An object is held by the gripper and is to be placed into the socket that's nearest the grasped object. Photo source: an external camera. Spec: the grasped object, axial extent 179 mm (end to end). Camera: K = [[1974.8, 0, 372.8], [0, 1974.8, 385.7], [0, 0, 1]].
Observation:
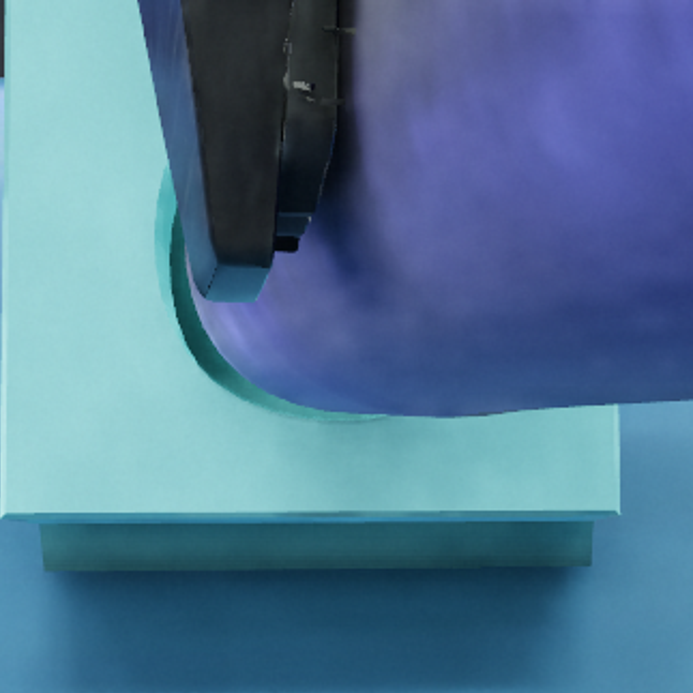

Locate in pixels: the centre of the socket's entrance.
(338, 235)
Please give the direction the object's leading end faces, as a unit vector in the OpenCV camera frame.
[-0.15, 0.01, 0.99]
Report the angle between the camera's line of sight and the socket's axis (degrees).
10°
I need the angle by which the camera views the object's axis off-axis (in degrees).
10°
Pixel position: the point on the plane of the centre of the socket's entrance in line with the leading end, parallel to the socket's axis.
(358, 258)
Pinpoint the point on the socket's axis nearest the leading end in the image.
(336, 215)
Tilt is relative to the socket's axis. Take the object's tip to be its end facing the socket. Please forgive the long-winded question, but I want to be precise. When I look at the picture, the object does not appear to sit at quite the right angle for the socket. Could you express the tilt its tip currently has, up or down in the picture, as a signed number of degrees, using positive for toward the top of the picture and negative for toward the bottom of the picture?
+5°
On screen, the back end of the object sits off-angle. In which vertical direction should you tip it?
Up
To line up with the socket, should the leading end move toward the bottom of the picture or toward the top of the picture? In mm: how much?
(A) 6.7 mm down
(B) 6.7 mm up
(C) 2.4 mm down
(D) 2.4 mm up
D
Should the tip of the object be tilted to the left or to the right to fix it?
The tip should be tilted to the right.
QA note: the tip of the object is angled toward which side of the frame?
Left
